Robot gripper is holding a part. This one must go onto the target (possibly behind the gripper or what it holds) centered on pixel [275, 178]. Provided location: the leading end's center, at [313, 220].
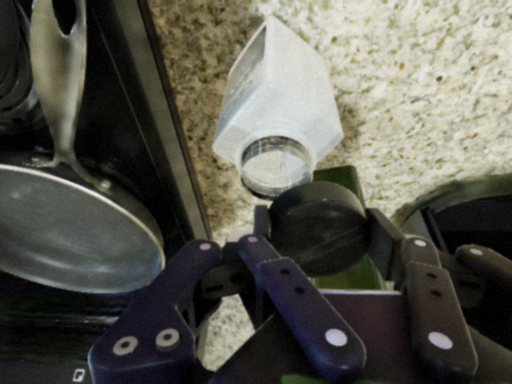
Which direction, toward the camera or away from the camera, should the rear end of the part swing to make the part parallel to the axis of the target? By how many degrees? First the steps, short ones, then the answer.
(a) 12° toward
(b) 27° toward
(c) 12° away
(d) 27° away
Leading end at [313, 220]
10 mm back along its center line: [315, 232]
If it were straight, that would be at [315, 235]
The difference has a component of 2.1 px toward the camera
At about 1.06 px/mm, that's 2.1 / 1.06 = 2.0 mm
Its rear end leans asin(2.0 / 10) = 12° that way, so its leading end points away from the camera
So: c
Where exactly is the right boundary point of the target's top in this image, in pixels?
[313, 176]
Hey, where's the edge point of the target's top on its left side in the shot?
[238, 180]
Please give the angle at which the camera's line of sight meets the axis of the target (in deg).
45°
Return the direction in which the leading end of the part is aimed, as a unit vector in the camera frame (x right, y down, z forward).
[0.03, -0.58, 0.81]
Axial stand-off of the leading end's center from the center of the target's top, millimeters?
34.5 mm
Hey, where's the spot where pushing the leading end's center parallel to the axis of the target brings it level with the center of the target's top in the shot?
[309, 178]
